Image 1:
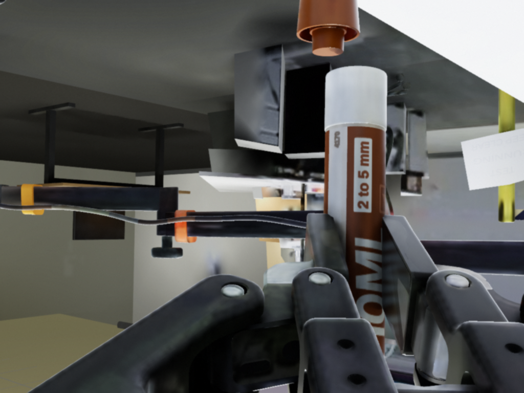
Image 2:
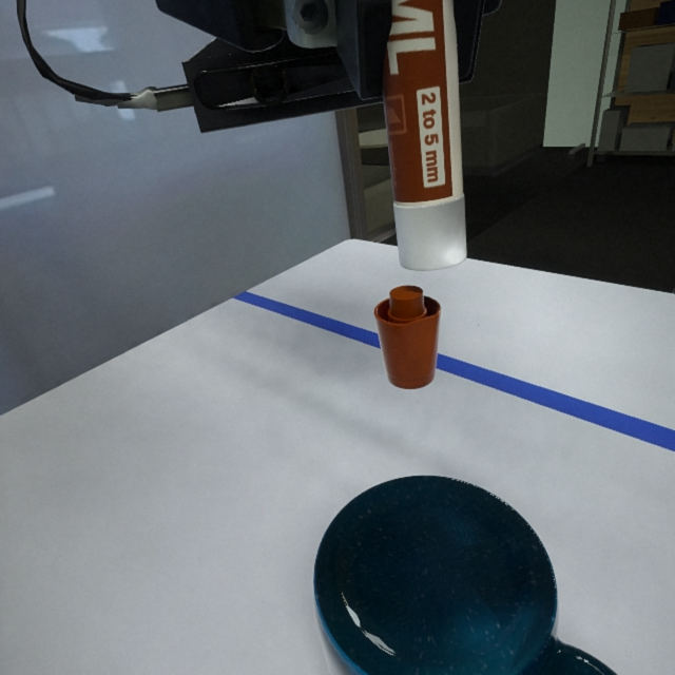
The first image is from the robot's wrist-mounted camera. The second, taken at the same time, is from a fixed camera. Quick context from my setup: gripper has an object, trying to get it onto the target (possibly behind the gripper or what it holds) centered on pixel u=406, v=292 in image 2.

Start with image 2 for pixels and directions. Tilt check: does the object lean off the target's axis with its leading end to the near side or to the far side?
Near side

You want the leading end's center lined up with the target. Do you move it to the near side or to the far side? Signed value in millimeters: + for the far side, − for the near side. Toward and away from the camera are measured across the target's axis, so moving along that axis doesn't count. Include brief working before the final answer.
Image 2: leading end at (432, 260), target at (406, 292)
Image 1: leading end at (356, 76), target at (327, 52)
Let g be the gap along the axis, d the offset away from image 2's camera, and s the offset to the right in image 2
s ≈ 7.4 mm
In image 2 it looks 8.1 mm out along the axis: 0.9 g + 0.44 d - 0.01 s = 8.1
In image 1 it looks 7.0 mm out along the axis: 0.96 g - 0.25 d + 0.11 s = 7.0
Solving: g = 7.4 mm, d = 3.5 mm
Answer: -3.5

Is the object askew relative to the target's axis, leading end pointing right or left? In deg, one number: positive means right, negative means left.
3
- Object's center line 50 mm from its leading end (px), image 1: (353, 246)
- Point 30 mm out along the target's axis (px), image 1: (327, 152)
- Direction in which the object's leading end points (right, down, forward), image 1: [0.03, -0.99, 0.14]
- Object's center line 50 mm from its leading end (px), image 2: (416, 46)
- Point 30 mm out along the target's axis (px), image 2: (400, 180)
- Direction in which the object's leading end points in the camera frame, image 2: [0.16, 0.89, 0.43]
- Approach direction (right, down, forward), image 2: [0.12, 0.85, 0.51]
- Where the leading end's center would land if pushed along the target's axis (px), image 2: (433, 285)
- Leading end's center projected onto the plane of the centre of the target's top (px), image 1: (356, 51)
